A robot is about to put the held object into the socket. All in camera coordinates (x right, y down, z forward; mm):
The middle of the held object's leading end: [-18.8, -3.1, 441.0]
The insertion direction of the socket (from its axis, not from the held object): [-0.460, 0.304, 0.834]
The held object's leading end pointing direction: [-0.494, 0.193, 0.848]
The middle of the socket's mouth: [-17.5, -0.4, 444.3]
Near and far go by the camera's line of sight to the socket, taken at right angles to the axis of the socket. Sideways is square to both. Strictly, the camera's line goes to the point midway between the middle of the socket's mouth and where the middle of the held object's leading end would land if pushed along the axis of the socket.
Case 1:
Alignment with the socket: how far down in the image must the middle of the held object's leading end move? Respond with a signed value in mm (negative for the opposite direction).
3
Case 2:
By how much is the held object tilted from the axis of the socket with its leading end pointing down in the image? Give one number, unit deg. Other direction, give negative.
-6.3
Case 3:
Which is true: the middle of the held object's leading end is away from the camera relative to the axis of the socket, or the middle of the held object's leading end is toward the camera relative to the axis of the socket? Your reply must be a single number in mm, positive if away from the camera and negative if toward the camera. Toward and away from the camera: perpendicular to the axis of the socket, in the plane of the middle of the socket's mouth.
-1
